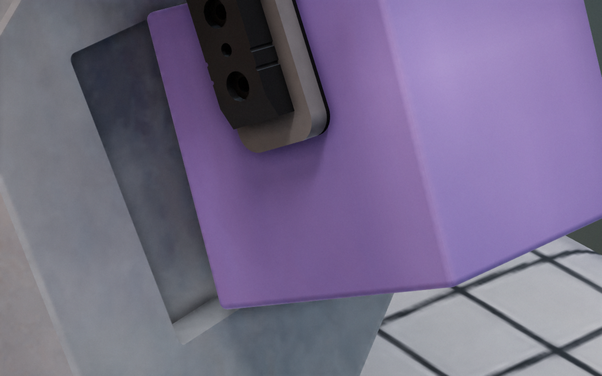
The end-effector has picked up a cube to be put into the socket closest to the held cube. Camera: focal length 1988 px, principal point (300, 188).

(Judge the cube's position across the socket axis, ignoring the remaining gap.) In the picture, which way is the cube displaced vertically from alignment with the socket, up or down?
Up
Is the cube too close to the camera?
No.
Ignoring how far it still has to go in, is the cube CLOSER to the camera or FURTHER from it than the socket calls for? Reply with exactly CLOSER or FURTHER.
FURTHER
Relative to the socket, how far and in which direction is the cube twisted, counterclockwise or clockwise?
It's twisted 8° clockwise.
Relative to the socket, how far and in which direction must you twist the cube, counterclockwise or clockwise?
Twist it 8° counterclockwise.
